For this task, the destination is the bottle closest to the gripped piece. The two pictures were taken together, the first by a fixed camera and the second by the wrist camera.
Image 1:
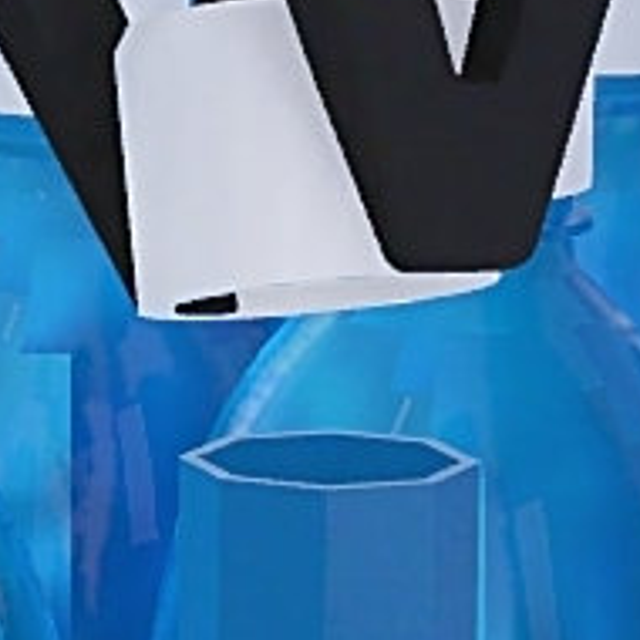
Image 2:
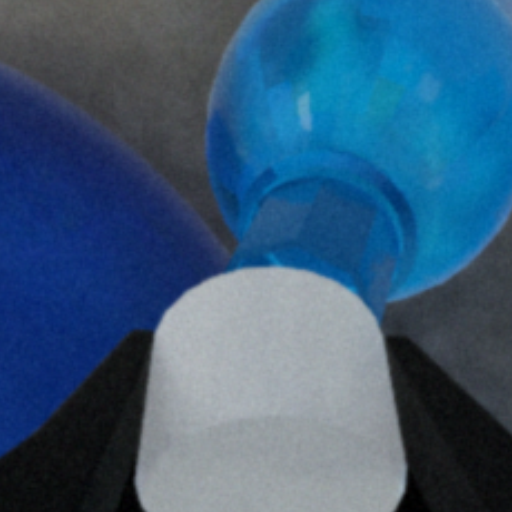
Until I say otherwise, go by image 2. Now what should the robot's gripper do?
Swing the gripped piece's back end 17° left, pivoting on its leading end. Shift the gripped piece 0.8 mm right and 1.6 mm away from the camera. Then slide it straight on.
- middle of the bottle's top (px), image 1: (329, 459)
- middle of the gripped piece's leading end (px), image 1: (319, 296)
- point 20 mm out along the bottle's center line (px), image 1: (333, 227)
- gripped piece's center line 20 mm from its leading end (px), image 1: (296, 61)
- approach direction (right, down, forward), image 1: [-0.02, 0.97, 0.23]
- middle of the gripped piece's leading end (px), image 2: (268, 359)
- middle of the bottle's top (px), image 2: (293, 314)
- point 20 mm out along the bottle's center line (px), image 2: (258, 396)
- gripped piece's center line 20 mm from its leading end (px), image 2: (270, 475)
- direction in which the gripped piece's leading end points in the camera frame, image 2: [0.02, -0.48, 0.88]
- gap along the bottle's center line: 14.3 mm
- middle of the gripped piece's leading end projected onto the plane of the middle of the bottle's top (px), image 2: (292, 303)
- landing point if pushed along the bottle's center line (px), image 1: (316, 462)

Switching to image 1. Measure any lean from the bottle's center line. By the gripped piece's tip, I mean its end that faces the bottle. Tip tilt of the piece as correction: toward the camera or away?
As correction, the tip should be tilted 16° away from the camera.
